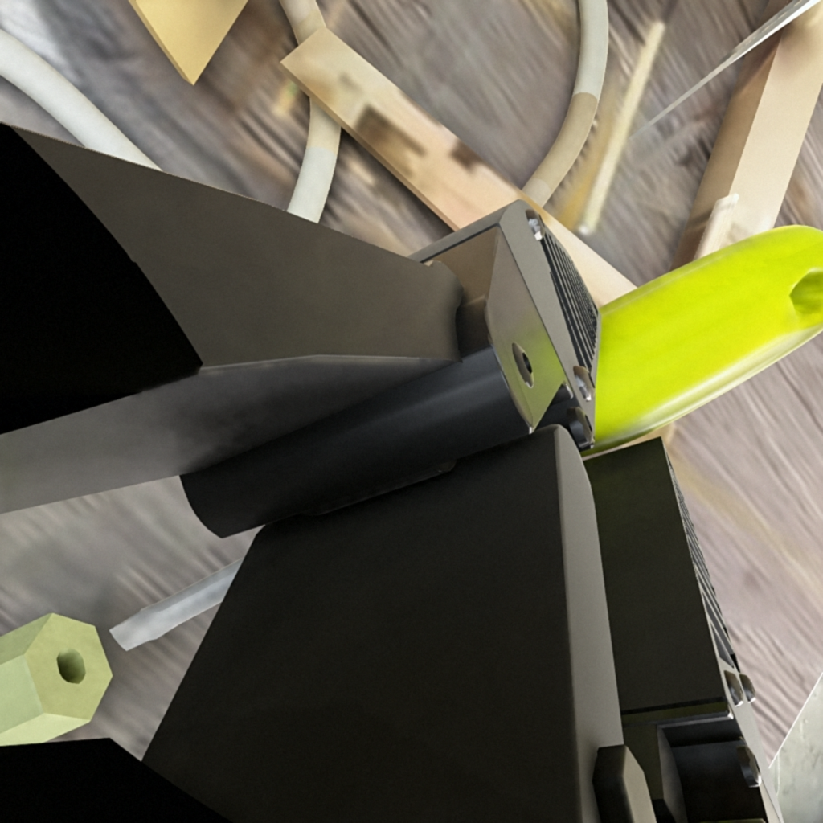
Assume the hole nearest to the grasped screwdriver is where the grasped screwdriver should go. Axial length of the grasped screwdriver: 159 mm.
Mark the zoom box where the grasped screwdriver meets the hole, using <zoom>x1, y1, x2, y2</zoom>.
<zoom>10, 520, 240, 750</zoom>
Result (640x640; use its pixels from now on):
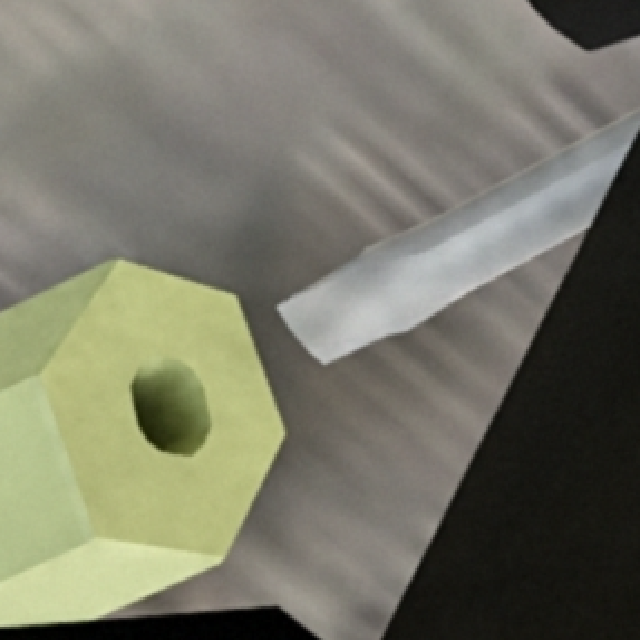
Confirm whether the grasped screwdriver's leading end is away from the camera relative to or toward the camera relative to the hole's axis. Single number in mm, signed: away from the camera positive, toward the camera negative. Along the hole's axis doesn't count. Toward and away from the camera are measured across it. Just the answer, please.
3.4
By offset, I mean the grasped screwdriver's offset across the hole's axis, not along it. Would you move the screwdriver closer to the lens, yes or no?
Yes
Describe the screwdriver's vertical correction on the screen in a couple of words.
Move it down
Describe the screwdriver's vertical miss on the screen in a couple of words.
Too far up
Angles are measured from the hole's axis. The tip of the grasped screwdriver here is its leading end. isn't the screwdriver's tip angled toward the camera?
yes
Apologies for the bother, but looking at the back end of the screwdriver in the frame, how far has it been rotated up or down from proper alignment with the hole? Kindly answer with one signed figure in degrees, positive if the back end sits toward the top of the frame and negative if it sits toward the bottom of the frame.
+3°
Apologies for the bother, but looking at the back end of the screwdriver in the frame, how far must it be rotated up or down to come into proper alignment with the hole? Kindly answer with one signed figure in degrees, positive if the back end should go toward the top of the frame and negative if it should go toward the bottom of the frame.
-3°
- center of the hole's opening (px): (171, 406)
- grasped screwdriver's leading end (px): (300, 335)
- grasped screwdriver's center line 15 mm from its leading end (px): (487, 236)
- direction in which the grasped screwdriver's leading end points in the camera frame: [-0.88, 0.47, -0.01]
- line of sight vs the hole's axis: 49°
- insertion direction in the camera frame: [-0.89, 0.43, 0.12]
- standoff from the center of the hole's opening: 8.3 mm
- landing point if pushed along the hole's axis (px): (202, 380)
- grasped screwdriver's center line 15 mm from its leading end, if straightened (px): (479, 252)
